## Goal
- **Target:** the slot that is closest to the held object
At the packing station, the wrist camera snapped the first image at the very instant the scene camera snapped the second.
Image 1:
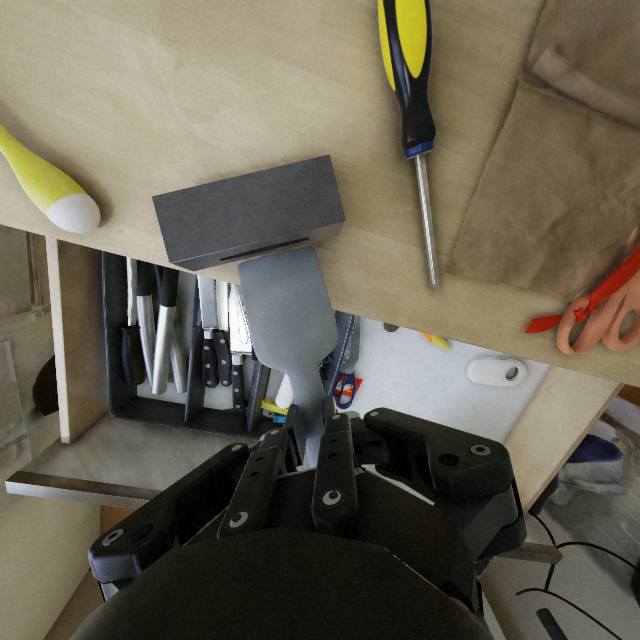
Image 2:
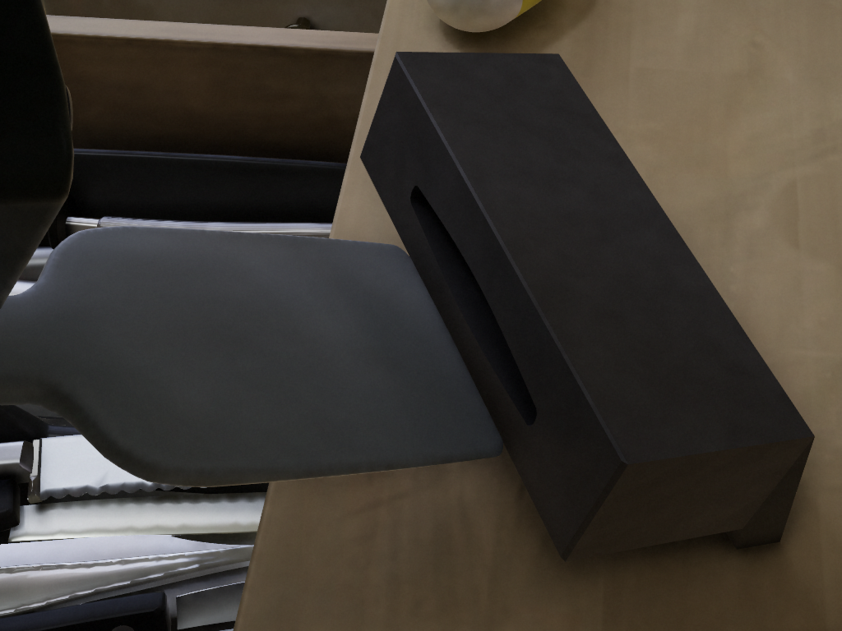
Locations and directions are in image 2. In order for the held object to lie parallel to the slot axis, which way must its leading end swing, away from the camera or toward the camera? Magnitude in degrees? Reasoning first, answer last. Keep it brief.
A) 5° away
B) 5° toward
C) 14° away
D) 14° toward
If it were straight, the held object would be seen about 62° from end-on
It's seen about 57° from end-on
Its back end leans 62 - 57 = 5° toward the camera, so its leading end points away from the camera
Answer: B

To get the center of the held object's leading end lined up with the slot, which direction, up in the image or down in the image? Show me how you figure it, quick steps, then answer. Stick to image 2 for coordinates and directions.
Leading end at (454, 343), slot at (469, 297)
Gap along the axis ≈ 2.7 mm
Pushed straight in, it lands at (466, 342)
Its miss has a component of 43.9 px down in the image
Scale that way ≈ 5.23 px/mm
Offset = 43.9 / 5.23 = 8.4 mm
Answer: Up

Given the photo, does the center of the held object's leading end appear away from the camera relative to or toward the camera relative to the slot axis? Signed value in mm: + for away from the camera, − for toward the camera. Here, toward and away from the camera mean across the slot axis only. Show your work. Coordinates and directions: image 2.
Image 2: leading end at (454, 343), slot at (469, 297)
Image 1: leading end at (274, 254), slot at (265, 249)
Let g be the gap along the axis, d the offset away from image 2's camera, and s the offset downward in image 2
s ≈ 8.4 mm
In image 2 it looks 3.6 mm out along the axis: 0.87 g + 0.49 d - 0.01 s = 3.6
In image 1 it looks 5.5 mm across the axis (right is positive): -0.55 d + 0.83 s = 5.5
Solving: g = 2.7 mm, d = 2.7 mm
Answer: 2.7

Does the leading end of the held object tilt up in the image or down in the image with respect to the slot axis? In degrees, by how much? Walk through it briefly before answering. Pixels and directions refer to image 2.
Leading end at (454, 343)
50 mm back along its center line: (211, 349)
If it were straight, that would be at (203, 367)
The difference has a component of 17.9 px up in the image
At about 5.76 px/mm, that's 17.9 / 5.76 = 3.1 mm
Its back end leans asin(3.1 / 50) = 4° that way, so its leading end points down in the image
Answer: 4° down
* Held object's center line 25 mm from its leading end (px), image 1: (283, 288)
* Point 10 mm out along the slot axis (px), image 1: (269, 263)
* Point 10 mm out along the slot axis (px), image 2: (423, 301)
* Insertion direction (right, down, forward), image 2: [0.89, -0.07, 0.46]
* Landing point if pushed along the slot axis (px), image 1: (273, 250)
